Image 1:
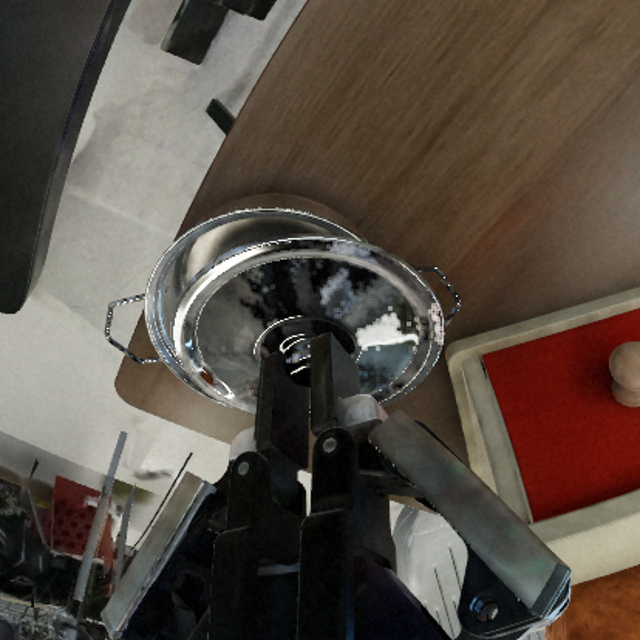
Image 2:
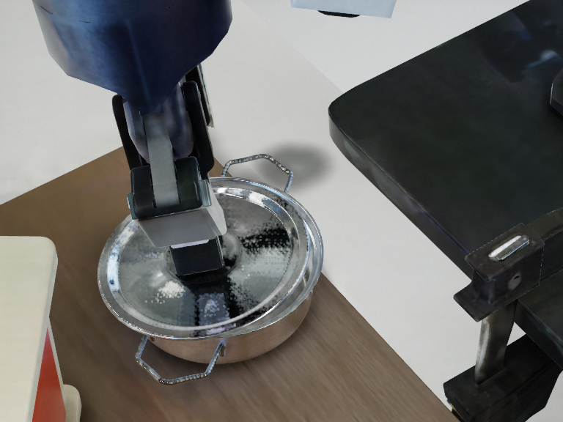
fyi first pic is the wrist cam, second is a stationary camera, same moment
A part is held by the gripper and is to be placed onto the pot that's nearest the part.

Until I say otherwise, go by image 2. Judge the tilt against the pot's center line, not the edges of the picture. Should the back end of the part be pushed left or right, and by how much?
Right, 7°

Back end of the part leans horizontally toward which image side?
Left

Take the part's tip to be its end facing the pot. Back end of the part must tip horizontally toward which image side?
Right

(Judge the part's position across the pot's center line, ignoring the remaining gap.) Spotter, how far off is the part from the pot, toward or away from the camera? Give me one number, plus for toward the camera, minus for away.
+12 mm

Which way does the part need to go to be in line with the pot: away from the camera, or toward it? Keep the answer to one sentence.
It needs to go away from the camera.

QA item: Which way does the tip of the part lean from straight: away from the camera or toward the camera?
The tip leans 3° toward the camera.

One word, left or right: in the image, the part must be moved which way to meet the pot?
right
